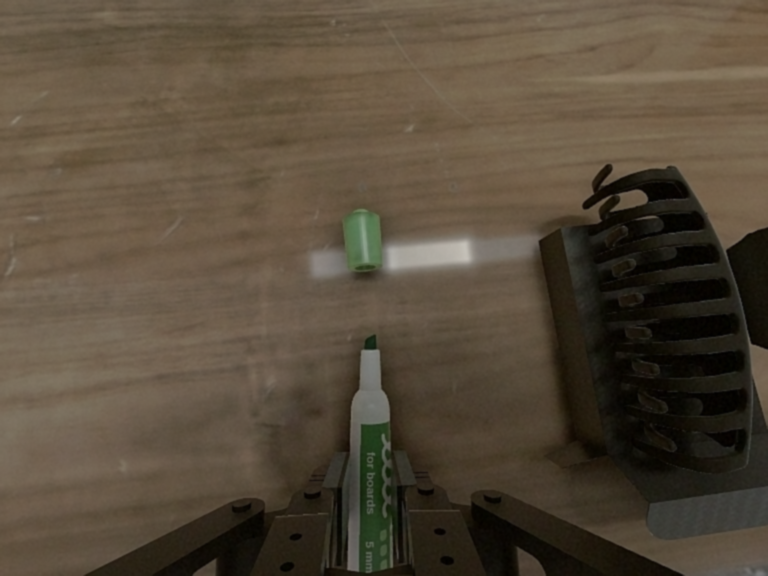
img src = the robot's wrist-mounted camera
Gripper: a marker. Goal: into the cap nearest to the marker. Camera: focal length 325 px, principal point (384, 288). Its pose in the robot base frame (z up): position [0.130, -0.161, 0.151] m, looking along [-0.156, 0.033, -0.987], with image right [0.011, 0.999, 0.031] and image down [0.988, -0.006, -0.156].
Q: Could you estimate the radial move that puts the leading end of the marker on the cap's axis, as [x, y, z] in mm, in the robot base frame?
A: [0.0, -0.4, -0.3]
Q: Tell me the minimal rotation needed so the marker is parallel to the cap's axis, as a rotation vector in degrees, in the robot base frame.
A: [0, 0, 5]
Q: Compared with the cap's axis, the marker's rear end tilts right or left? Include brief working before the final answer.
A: Leading end at (372, 334)
50 mm back along its center line: (372, 458)
If it were straight, that would be at (383, 457)
The difference has a component of 10.9 px left
At about 2.46 px/mm, that's 10.9 / 2.46 = 4.4 mm
Its rear end leans asin(4.4 / 50) = 5° that way, so its leading end points right
Answer: left
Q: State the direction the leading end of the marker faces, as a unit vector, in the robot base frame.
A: [-1.00, 0.01, -0.01]
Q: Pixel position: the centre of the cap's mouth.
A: (365, 267)
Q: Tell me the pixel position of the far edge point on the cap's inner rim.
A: (365, 270)
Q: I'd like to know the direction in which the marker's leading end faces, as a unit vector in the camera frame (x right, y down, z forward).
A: [-0.01, -0.99, 0.16]
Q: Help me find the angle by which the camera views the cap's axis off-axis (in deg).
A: 77
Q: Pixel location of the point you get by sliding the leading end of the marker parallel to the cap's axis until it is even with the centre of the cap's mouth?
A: (366, 267)
